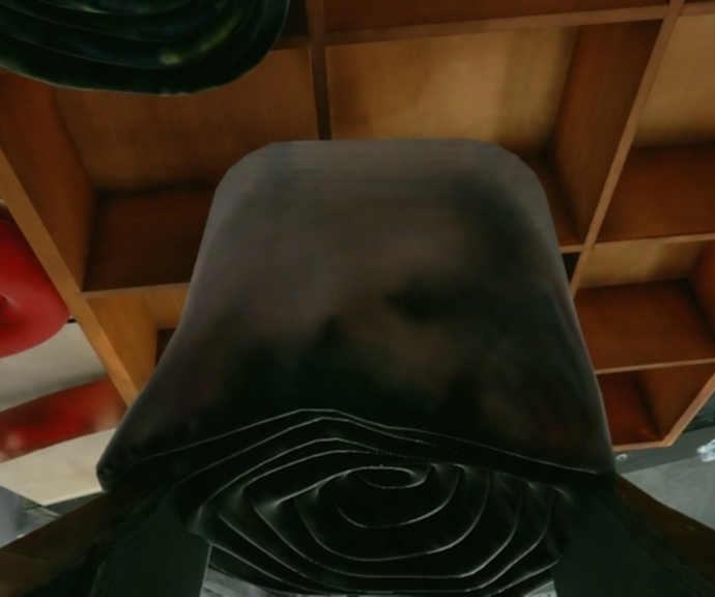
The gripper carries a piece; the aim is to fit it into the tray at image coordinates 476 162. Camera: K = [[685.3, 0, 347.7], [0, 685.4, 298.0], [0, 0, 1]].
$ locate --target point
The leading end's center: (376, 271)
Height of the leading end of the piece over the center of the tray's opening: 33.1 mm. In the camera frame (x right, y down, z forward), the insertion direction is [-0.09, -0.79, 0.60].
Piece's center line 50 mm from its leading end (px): (374, 444)
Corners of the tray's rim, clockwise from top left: (324, 45), (665, 15), (584, 245), (340, 269)
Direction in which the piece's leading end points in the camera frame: [0.03, -0.74, 0.67]
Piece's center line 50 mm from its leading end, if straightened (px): (404, 453)
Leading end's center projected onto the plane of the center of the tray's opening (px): (362, 182)

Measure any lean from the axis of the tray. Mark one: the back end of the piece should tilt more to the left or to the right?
right

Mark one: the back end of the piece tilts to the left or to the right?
left

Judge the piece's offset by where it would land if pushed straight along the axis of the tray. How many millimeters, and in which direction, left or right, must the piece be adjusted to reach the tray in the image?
32.4 mm, right

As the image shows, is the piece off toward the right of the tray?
No

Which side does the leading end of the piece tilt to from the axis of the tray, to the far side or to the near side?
Far side

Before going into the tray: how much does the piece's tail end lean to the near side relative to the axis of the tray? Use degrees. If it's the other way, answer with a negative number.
6.6
